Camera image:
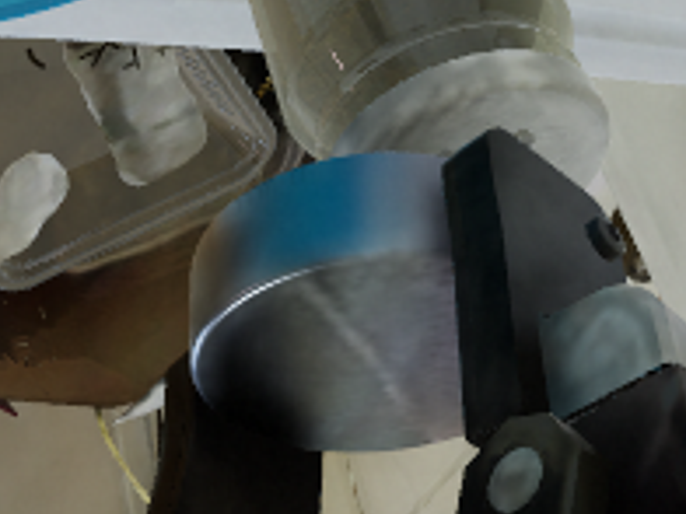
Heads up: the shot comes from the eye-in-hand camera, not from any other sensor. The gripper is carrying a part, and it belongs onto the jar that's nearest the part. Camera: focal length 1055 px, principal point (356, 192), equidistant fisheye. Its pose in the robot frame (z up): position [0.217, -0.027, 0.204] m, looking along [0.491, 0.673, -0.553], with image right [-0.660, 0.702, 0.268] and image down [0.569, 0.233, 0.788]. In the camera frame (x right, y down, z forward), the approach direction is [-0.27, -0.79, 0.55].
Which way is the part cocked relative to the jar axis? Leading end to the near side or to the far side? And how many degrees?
Far side, 8°

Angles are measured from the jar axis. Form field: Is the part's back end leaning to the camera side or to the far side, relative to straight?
The back end leans 8° to the camera side.

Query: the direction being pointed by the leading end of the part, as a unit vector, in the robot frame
[-0.06, 0.21, -0.98]

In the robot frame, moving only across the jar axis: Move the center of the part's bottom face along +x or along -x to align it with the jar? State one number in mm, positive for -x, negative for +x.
12

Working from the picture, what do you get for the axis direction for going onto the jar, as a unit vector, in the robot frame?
[0.00, 0.00, -1.00]

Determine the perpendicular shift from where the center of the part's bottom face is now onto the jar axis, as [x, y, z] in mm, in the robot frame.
[-12.4, 10.6, 0.0]
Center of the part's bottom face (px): (372, 272)
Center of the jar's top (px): (477, 184)
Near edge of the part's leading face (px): (323, 155)
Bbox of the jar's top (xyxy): [334, 82, 614, 267]
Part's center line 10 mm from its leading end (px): (380, 340)
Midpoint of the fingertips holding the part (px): (375, 276)
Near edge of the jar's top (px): (453, 97)
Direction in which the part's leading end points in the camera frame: [-0.08, -0.76, 0.65]
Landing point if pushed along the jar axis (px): (355, 220)
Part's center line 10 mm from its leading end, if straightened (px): (396, 341)
